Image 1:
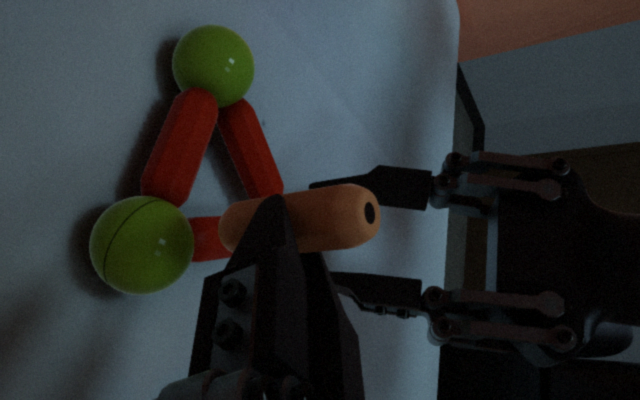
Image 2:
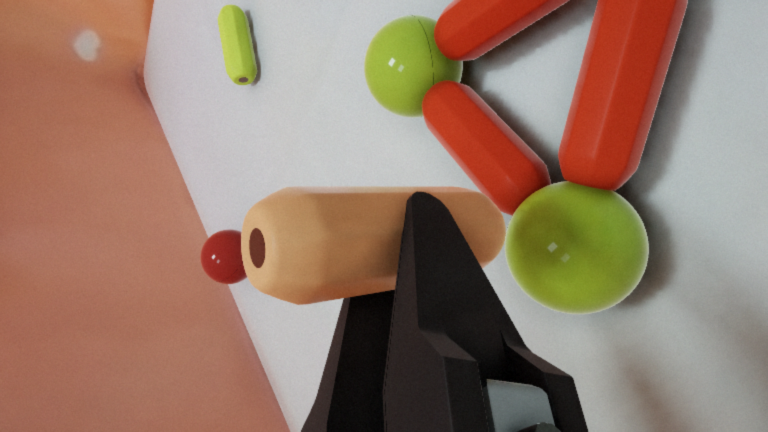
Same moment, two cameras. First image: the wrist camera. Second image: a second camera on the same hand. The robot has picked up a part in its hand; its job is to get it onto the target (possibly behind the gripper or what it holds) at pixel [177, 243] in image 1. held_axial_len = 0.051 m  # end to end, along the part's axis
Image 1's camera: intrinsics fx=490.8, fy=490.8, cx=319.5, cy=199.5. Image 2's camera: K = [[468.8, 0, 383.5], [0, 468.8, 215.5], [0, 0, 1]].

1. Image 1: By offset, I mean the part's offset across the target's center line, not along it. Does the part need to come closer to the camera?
Yes.

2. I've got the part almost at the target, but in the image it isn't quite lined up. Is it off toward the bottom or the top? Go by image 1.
top

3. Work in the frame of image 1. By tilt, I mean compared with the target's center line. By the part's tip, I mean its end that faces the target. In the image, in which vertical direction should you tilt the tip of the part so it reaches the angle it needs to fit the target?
Up

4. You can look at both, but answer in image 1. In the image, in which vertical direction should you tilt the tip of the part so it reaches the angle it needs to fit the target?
Up

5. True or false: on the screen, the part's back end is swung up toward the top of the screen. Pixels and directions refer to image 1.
True
